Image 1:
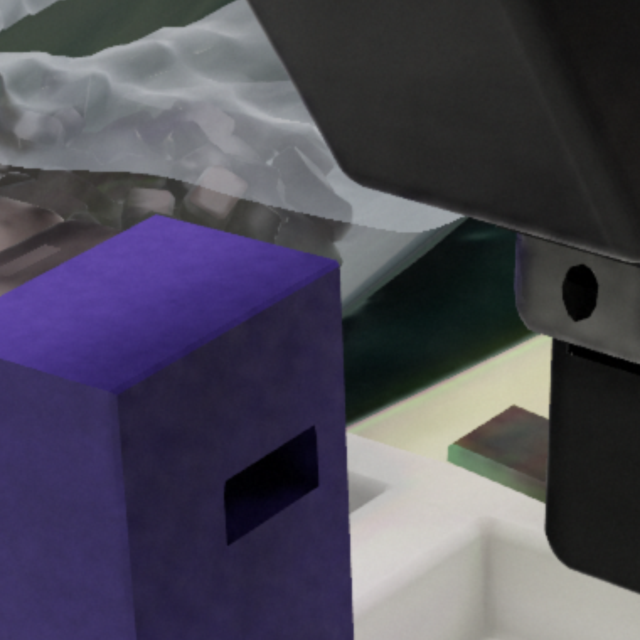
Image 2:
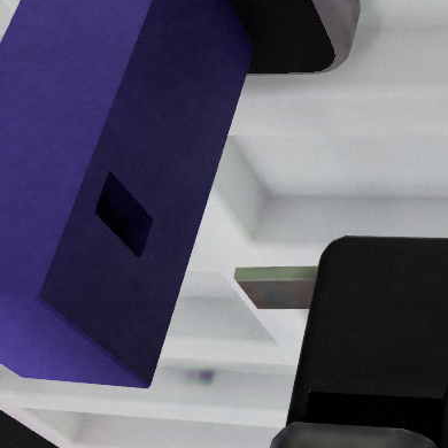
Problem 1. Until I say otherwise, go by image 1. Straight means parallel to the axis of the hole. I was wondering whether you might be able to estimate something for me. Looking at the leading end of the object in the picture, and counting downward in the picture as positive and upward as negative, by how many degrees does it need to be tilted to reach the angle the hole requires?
+6°
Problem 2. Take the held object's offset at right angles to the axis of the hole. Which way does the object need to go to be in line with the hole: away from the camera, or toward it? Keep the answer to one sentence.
It needs to go away from the camera.
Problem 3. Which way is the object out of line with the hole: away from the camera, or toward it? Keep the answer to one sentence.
It is out of line toward the camera.
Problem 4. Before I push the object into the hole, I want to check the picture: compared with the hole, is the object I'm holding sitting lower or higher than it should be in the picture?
higher
